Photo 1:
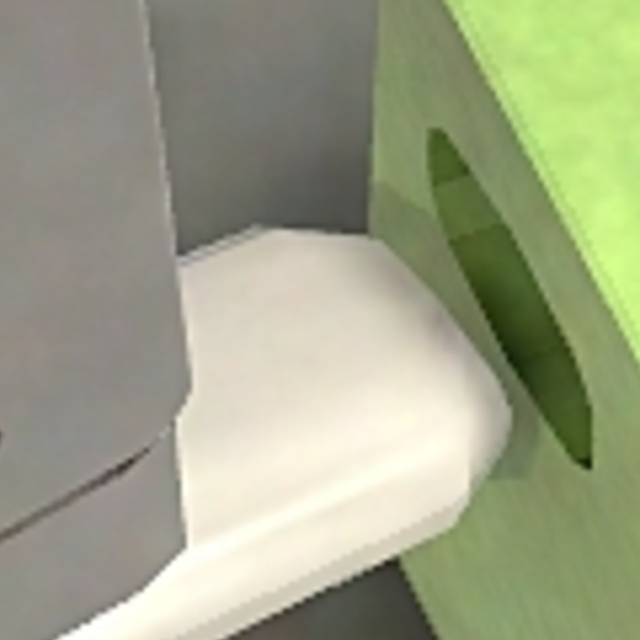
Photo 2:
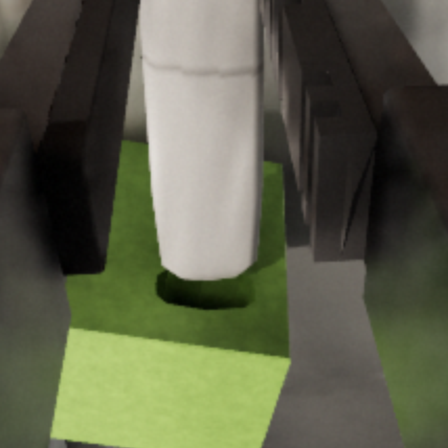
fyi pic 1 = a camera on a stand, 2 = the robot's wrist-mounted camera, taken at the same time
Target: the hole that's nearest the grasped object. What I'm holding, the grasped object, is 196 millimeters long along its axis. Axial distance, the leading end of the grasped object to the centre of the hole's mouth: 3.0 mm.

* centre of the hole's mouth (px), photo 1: (509, 296)
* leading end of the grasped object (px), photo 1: (452, 332)
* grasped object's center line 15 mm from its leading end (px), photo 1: (202, 440)
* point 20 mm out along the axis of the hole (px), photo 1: (148, 421)
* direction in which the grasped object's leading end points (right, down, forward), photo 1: [0.85, -0.37, 0.37]
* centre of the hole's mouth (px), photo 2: (205, 287)
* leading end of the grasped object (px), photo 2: (209, 270)
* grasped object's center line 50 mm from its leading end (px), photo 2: (206, 89)
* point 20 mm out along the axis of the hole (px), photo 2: (219, 220)
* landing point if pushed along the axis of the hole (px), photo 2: (207, 280)
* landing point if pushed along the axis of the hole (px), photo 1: (505, 314)
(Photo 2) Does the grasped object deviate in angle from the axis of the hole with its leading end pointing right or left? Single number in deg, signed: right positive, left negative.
7.5
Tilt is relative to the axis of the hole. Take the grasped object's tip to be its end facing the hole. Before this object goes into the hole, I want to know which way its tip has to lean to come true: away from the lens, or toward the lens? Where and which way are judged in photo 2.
Toward the lens
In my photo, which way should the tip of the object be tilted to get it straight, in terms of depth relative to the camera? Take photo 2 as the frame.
Toward the camera
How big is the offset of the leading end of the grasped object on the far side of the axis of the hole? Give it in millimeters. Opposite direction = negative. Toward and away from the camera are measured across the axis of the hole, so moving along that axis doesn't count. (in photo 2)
2
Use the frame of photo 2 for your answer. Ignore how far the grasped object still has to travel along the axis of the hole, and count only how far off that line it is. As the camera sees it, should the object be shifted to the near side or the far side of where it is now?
the near side
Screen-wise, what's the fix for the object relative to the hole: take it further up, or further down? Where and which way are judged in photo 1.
Take it further up on the screen.
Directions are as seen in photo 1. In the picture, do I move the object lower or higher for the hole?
Move it higher in the picture.
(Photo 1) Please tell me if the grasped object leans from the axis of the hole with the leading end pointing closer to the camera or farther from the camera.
farther
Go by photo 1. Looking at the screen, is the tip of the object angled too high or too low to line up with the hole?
Too high
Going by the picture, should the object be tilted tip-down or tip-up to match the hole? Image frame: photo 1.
tip-down
